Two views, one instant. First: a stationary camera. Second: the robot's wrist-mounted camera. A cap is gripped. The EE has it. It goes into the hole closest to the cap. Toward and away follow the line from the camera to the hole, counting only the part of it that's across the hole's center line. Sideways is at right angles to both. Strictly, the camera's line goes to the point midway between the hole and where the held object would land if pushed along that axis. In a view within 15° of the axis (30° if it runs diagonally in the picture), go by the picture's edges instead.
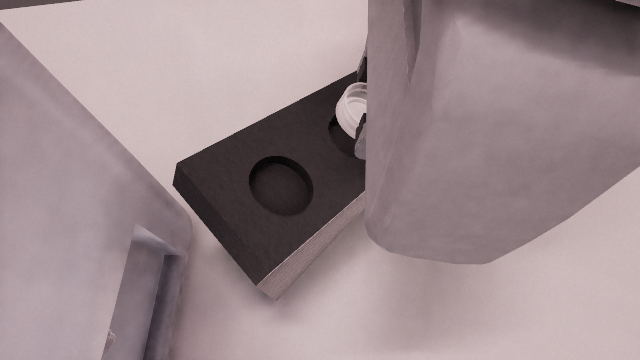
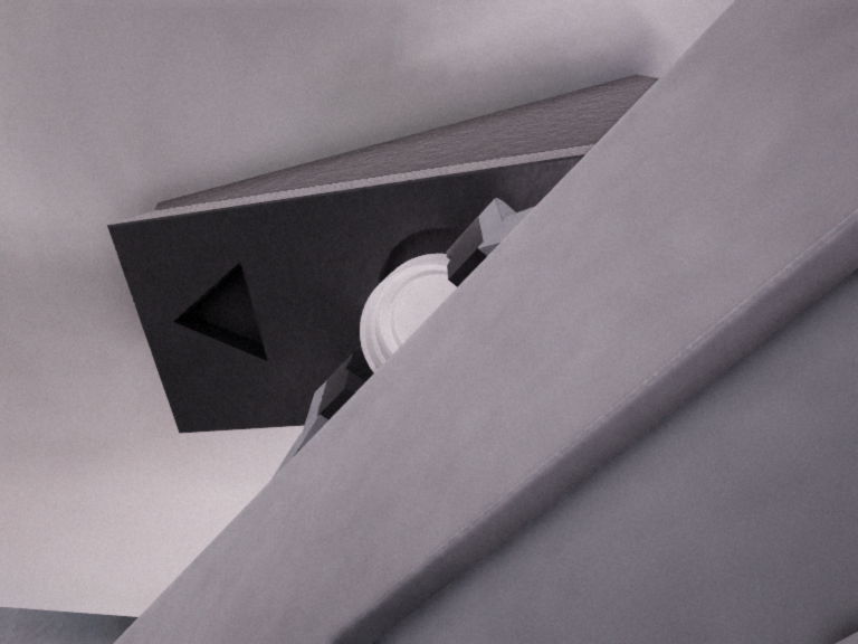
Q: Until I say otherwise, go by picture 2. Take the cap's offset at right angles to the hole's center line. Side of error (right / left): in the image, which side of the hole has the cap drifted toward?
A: Right

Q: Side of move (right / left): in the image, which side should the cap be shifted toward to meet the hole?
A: Left

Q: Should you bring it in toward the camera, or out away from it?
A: In toward the camera

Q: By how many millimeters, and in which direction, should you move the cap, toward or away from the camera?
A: 1 mm toward the camera
